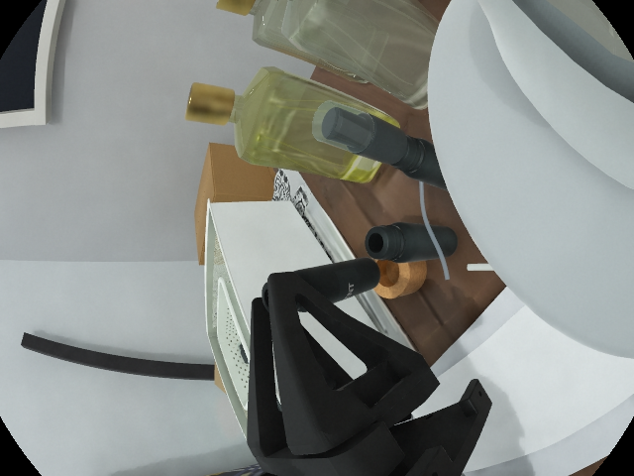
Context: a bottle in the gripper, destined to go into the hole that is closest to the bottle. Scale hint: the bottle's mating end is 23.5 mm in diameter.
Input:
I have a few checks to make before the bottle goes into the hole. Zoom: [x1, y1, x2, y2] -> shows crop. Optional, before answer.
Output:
[290, 190, 460, 360]
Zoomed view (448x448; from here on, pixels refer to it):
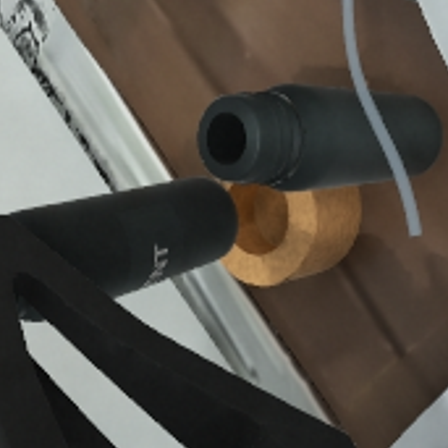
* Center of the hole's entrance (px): (255, 213)
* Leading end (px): (205, 218)
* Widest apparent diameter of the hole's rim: 85 px
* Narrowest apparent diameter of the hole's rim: 65 px
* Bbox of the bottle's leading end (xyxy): [171, 175, 241, 260]
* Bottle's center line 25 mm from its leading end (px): (144, 235)
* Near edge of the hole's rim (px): (288, 209)
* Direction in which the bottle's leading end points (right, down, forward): [0.74, -0.06, 0.67]
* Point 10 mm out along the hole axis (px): (233, 216)
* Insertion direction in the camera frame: [0.82, 0.01, 0.57]
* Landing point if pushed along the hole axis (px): (259, 211)

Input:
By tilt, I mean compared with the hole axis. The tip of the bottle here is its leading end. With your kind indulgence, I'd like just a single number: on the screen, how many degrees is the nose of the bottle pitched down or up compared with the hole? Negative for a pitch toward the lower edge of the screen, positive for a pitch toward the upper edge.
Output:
+5.4°

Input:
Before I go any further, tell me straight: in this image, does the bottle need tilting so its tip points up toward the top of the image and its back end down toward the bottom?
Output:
No

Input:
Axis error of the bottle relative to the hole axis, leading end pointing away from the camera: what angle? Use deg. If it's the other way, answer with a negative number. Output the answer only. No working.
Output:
6.8

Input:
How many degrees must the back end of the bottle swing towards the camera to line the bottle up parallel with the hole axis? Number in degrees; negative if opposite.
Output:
-6.8

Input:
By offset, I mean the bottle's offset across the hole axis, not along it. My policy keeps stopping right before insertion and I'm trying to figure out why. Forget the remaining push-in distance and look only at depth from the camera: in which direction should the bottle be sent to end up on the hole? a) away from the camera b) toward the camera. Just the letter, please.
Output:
a
